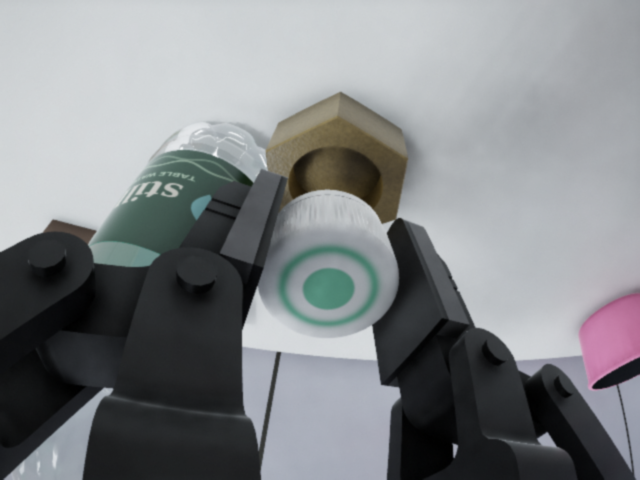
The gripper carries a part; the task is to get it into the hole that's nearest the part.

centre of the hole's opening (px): x=335, y=187
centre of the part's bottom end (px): x=326, y=244
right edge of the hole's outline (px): x=382, y=193
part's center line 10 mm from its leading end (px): x=327, y=265
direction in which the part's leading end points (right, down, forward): [-0.01, -0.47, 0.88]
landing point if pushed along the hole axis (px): x=336, y=163
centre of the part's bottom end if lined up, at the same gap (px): x=326, y=268
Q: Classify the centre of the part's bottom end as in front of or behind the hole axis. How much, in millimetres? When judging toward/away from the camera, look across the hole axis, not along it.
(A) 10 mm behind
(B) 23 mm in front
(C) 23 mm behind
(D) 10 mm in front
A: D
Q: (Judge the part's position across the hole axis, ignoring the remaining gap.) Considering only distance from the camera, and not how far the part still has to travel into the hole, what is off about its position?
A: It is too close to the camera
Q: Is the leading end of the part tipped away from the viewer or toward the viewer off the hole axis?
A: away
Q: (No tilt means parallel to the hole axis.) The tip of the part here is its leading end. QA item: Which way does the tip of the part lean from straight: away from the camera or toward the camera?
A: The tip leans 20° away from the camera.
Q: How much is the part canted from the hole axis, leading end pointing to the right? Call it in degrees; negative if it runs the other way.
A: -5
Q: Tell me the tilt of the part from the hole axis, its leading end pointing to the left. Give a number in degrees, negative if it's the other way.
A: +5
